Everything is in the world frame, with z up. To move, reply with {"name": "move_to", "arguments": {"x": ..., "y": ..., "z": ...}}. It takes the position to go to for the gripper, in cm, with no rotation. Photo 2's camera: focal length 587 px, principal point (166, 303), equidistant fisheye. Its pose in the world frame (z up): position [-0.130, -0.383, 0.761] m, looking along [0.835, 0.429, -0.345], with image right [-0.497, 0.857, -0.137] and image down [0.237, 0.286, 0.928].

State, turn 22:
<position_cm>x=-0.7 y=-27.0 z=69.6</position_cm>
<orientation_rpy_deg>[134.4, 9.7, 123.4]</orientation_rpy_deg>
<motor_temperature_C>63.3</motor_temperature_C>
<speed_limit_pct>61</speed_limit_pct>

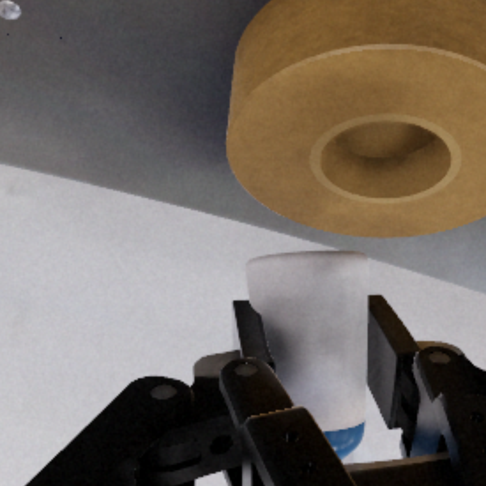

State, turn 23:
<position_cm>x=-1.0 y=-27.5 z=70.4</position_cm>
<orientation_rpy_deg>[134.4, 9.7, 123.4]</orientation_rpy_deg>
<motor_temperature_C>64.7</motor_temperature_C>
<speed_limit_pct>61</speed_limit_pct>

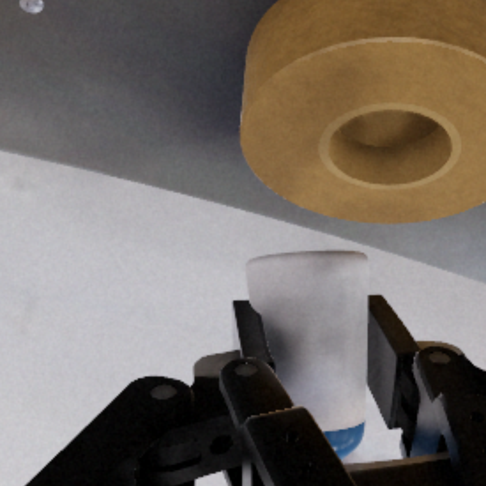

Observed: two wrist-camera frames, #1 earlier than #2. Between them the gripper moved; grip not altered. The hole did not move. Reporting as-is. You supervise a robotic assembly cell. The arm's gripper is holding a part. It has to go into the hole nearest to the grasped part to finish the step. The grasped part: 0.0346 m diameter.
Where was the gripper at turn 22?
x=-0.7 y=-27.0 z=69.6
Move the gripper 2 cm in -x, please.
{"name": "move_to", "arguments": {"x": -3.0, "y": -27.5, "z": 70.4}}
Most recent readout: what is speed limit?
61%
